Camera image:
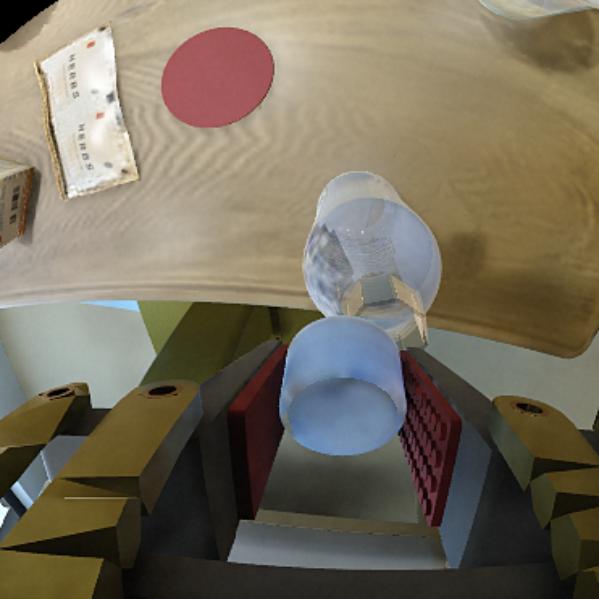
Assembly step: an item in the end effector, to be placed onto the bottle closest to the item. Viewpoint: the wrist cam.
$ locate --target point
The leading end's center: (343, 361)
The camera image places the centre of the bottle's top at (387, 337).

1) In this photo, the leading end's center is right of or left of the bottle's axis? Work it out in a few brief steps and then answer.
Leading end at (343, 361), bottle at (387, 337)
Gap along the axis ≈ 10.2 mm
Pushed straight on, it lands at (343, 343)
Its miss has a component of 44.6 px left
Scale that way ≈ 3.31 px/mm
Offset = 44.6 / 3.31 = 13.5 mm
Final answer: Left

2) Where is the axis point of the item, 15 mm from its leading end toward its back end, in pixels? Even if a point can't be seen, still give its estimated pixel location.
(342, 398)

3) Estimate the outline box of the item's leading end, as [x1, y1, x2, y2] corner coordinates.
[287, 313, 399, 402]

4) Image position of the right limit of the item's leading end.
(399, 357)

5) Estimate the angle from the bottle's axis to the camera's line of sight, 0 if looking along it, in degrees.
31

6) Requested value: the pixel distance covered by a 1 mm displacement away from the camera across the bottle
2.8

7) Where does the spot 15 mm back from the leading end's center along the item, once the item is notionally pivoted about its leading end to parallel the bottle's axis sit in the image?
(343, 395)

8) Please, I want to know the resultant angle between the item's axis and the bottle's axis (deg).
3
